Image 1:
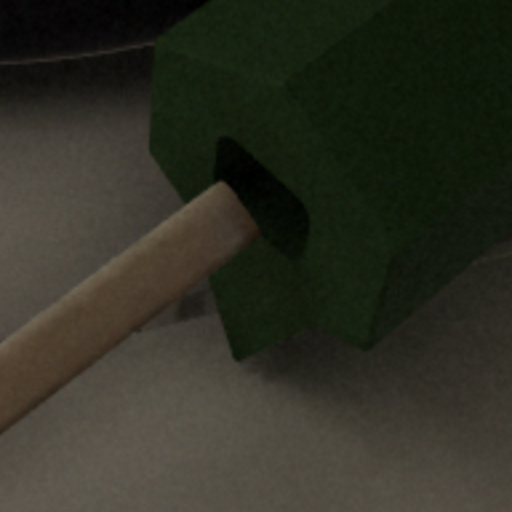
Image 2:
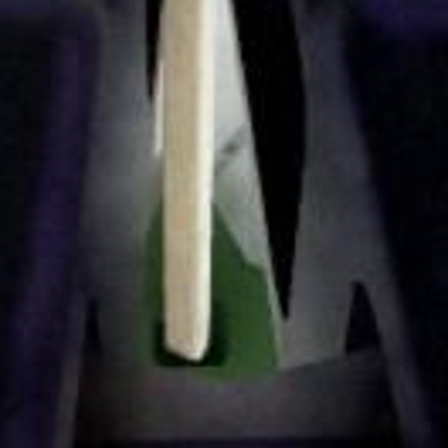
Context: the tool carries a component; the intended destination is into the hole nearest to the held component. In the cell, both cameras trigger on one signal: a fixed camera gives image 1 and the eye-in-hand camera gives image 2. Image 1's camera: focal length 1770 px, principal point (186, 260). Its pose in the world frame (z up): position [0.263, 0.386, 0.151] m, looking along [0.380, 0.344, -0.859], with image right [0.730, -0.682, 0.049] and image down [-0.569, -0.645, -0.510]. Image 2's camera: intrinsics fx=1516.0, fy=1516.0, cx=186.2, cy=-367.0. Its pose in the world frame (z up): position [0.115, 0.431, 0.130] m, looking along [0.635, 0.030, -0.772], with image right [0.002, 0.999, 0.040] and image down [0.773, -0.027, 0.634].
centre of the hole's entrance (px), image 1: (260, 199)
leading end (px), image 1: (234, 212)
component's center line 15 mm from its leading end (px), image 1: (93, 318)
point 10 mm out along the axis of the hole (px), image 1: (171, 269)
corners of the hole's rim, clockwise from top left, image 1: (218, 125), (313, 211), (300, 271), (211, 189)
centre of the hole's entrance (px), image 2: (190, 333)
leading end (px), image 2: (186, 341)
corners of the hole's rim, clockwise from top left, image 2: (151, 302), (227, 299), (231, 365), (153, 369)
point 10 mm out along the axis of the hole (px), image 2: (190, 298)
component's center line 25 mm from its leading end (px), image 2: (187, 254)
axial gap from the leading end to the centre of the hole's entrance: 4 mm
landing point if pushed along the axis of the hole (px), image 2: (187, 355)
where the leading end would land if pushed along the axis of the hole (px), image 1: (269, 185)
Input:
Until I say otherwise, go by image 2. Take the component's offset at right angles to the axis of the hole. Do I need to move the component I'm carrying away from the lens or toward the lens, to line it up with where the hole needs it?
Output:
I need to move it away from the lens.
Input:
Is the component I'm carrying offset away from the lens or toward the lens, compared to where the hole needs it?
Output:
It's offset toward the lens.
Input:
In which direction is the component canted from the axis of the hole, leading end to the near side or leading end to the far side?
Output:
far side
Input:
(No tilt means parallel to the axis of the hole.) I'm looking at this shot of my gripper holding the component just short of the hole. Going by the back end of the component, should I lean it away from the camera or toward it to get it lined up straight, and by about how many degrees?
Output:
Away from the camera, 2.0°
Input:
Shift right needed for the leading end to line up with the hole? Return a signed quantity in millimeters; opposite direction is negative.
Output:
1
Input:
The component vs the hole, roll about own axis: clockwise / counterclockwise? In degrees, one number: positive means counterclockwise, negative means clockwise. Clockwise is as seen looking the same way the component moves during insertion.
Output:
-25.9
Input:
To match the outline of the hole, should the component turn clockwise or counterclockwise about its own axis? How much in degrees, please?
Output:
25.9° counterclockwise
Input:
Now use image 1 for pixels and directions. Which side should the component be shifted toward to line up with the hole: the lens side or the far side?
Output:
the far side
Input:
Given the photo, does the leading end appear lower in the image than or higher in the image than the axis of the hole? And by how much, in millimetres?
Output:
0 mm
